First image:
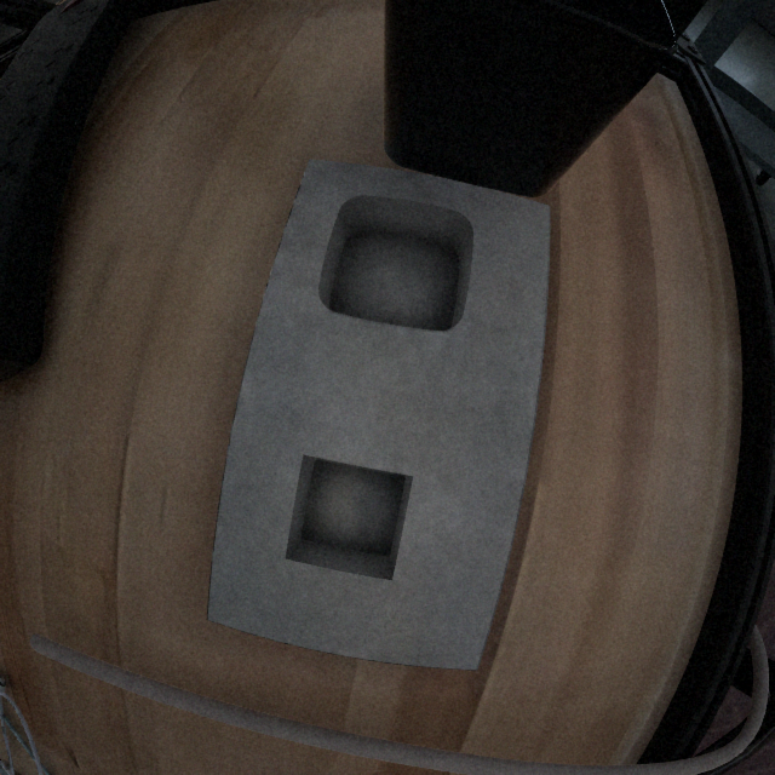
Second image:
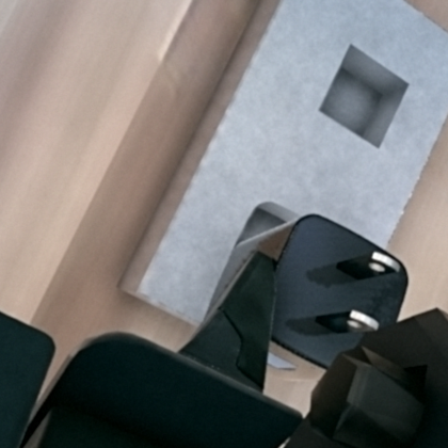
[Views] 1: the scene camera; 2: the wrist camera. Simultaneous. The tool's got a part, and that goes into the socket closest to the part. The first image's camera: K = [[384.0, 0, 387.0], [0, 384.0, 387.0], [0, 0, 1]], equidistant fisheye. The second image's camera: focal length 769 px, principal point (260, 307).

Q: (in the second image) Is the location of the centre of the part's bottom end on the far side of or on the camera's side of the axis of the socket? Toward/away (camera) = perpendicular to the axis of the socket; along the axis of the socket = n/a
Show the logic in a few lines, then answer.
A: The second image: leading end at (268, 310), socket at (283, 267)
The first image: leading end at (475, 119), socket at (399, 256)
Let g be the gap along the axis, d the offset away from the second image's camera, and s the offset downward in the second image
s ≈ 12.5 mm
In the second image it looks -3.4 mm out along the axis: 0.37 g + 0.93 d - 0.07 s = -3.4
In the first image it looks 28.2 mm out along the axis: 0.46 g - 0.24 d + 0.86 s = 28.2
Solving: g = 30.2 mm, d = -14.7 mm
Answer: Camera's side
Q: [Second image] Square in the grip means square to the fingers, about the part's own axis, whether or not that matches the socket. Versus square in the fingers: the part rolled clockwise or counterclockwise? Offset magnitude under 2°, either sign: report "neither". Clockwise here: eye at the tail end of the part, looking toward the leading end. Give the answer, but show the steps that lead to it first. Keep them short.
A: Across its leading end, its midline runs from (245, 364) to (289, 258)
Square in the fingers, that would run from (244, 364) to (290, 259)
So it's rolled about 1° counterclockwise
Answer: neither
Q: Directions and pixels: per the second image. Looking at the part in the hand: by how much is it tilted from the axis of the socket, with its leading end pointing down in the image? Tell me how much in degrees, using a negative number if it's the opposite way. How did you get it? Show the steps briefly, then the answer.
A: Leading end at (268, 310)
50 mm back along its center line: (366, 292)
If it were straight, that would be at (356, 328)
The difference has a component of 36.9 px up in the image
At about 5.03 px/mm, that's 36.9 / 5.03 = 7.3 mm
Its tail end leans asin(7.3 / 50) = 8° that way, so its leading end points down in the image
Answer: 8
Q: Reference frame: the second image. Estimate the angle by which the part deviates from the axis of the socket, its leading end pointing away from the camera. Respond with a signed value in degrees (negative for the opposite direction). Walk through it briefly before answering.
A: If it were straight, the part would be seen about 21° from end-on
It's seen about 24° from end-on
Its tail end leans 24 - 21 = 3° away from the camera, so its leading end points towards the camera
Answer: -3
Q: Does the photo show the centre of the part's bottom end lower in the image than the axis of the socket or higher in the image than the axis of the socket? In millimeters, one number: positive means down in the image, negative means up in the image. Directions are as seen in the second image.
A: 12.5
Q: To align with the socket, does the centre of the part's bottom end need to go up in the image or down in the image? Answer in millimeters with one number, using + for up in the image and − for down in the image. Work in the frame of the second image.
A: 12.5
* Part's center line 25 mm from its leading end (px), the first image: (513, 19)
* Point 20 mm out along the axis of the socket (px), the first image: (404, 208)
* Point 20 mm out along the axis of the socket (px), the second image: (309, 268)
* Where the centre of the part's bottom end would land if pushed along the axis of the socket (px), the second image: (232, 303)
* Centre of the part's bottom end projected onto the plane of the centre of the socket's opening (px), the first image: (449, 207)
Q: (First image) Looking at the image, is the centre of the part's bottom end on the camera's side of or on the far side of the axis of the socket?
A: Far side
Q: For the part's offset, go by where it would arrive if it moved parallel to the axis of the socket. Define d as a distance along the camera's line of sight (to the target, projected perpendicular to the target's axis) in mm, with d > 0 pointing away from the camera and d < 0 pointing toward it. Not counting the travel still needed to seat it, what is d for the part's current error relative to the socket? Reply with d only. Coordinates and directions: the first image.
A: 17.1
